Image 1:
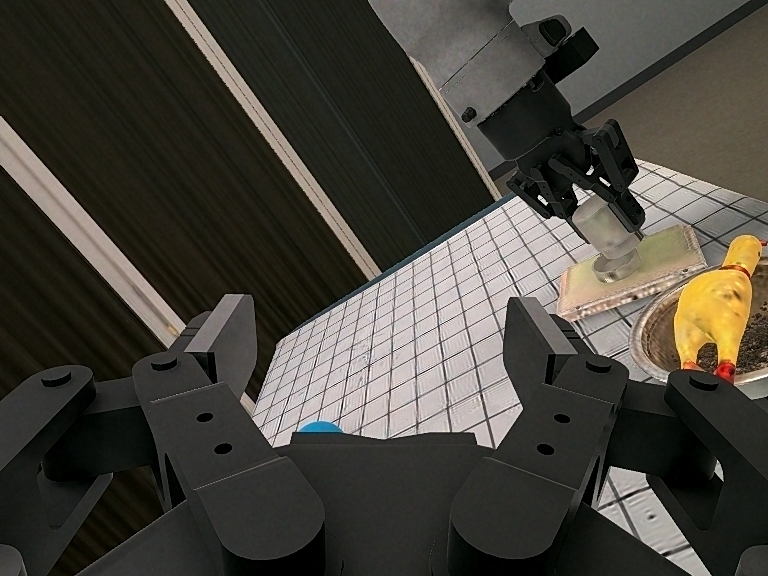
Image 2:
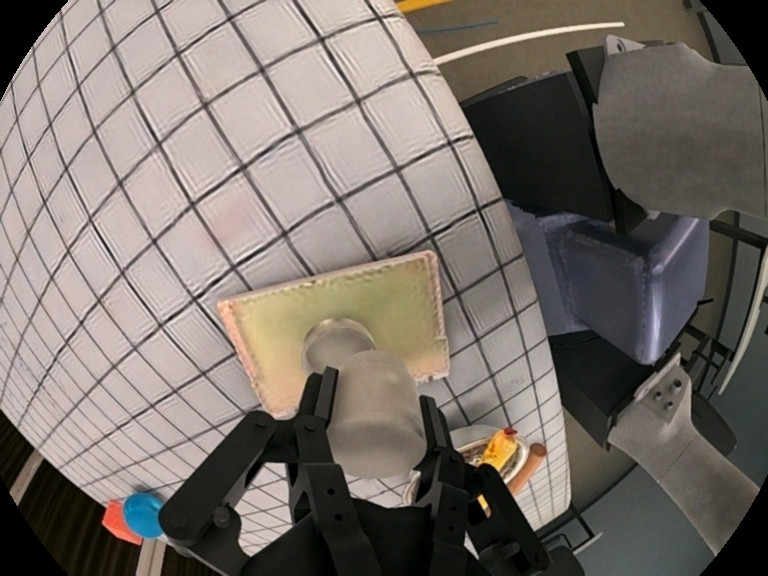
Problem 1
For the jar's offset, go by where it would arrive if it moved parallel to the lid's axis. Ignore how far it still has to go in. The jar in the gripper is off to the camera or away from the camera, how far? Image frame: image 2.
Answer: Away from the camera, 7 mm.

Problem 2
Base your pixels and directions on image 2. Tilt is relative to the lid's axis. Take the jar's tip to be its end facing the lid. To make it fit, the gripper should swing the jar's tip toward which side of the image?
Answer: Left

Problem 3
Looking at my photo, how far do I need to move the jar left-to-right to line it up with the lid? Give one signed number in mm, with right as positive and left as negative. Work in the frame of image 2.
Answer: -18 mm

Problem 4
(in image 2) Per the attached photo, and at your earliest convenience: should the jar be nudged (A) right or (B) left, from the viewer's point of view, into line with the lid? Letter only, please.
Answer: B
